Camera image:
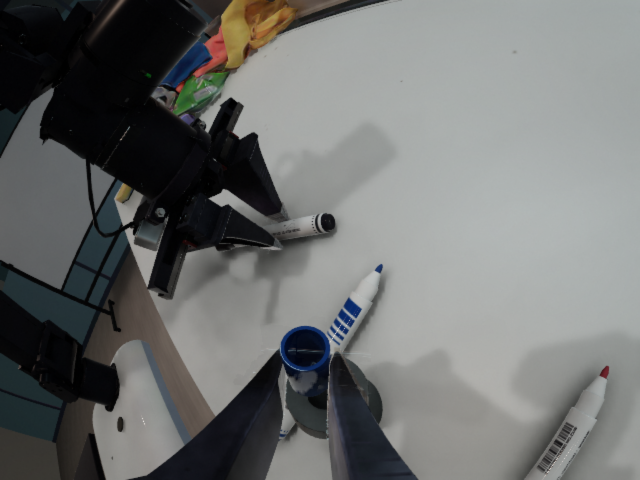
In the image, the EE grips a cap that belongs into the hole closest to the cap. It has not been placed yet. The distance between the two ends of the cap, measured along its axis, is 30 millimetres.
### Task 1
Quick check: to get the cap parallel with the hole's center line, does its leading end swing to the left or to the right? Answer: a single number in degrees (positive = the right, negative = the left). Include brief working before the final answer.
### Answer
Leading end at (311, 378)
30 mm back along its center line: (307, 348)
If it were straight, that would be at (307, 348)
The difference has a component of 0.0 px to the right
At about 3.39 px/mm, that's 0.0 / 3.39 = 0.0 mm
Its tail end leans asin(0.0 / 30) = 0° that way
So: 0
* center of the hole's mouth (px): (327, 391)
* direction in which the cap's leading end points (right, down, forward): [0.02, 0.68, 0.74]
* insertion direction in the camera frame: [0.02, 0.67, 0.74]
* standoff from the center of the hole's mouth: 19.7 mm
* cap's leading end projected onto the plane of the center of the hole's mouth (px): (313, 392)
